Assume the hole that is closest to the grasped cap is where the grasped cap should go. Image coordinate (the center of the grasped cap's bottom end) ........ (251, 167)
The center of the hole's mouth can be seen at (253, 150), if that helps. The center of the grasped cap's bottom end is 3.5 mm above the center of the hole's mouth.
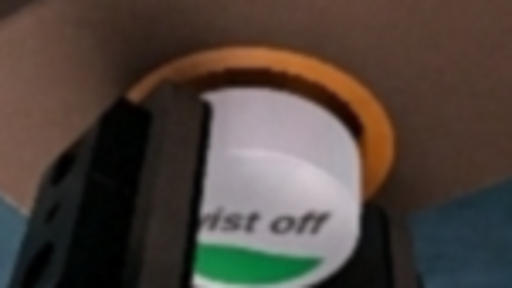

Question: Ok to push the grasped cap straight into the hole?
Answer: Not yet. Tilt the grasped cap's tail end 3 degrees away from the camera, pivoting on its leading end. Then guide it straight in.

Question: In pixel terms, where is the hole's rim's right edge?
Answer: (367, 157)

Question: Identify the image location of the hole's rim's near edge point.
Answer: (258, 68)

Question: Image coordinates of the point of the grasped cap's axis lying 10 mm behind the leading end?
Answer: (248, 218)

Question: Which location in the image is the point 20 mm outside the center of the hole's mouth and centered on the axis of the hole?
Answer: (246, 259)

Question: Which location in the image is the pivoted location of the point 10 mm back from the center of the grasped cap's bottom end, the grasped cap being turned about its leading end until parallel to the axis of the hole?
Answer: (247, 221)

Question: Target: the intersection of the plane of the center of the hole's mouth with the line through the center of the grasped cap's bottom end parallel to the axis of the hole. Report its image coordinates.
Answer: (252, 149)
